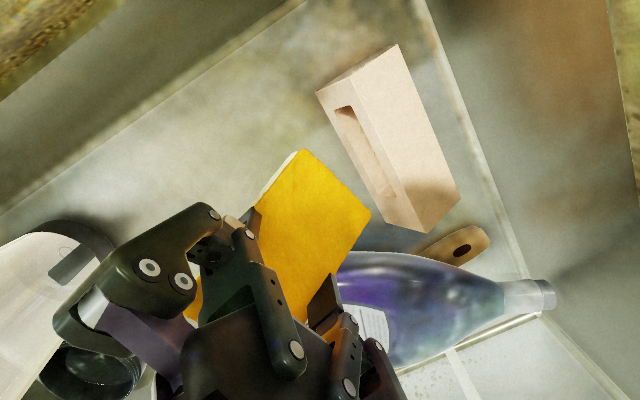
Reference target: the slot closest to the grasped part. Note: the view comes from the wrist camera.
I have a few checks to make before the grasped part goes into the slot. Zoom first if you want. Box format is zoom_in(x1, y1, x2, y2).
zoom_in(190, 50, 440, 300)
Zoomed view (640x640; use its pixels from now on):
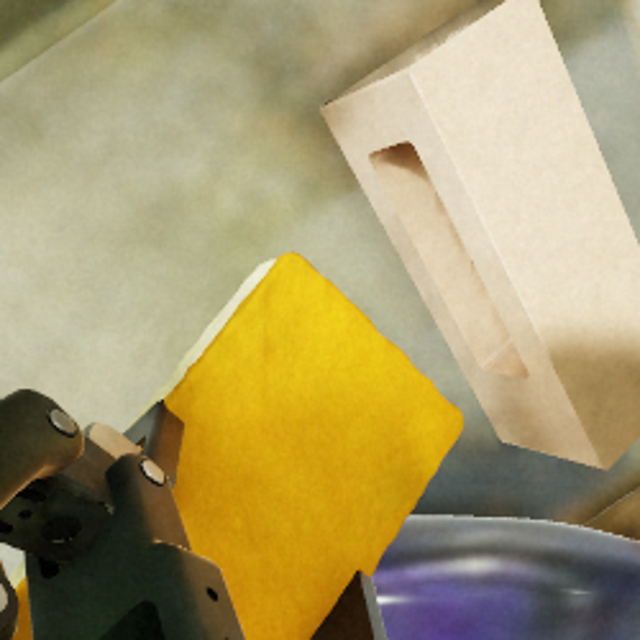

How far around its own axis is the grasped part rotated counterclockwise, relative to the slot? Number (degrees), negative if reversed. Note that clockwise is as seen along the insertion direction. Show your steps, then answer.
Across its leading end, its midline runs from (285,251) to (448,415)
Matched to the slot, that would run from (289,250) to (442,414)
So it's rolled about 5° counterclockwise
Final answer: 5

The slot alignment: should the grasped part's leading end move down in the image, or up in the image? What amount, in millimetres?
1.3 mm up

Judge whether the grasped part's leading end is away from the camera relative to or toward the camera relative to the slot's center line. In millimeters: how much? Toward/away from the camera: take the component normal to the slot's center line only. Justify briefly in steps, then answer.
Leading end at (371,338), slot at (450,267)
Gap along the axis ≈ 25.6 mm
Pushed straight in, it lands at (437,284)
Its miss has a component of 20.4 px away from the camera
Scale that way ≈ 1.83 px/mm
Offset = 20.4 / 1.83 = 11.1 mm
Final answer: 11.1 mm away

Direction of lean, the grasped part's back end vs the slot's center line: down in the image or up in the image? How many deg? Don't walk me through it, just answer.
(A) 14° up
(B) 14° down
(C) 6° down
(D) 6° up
B

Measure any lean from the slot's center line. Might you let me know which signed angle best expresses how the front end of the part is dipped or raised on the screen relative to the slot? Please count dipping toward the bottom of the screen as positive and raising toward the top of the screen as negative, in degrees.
-14°
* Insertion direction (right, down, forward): [0.74, -0.60, 0.31]
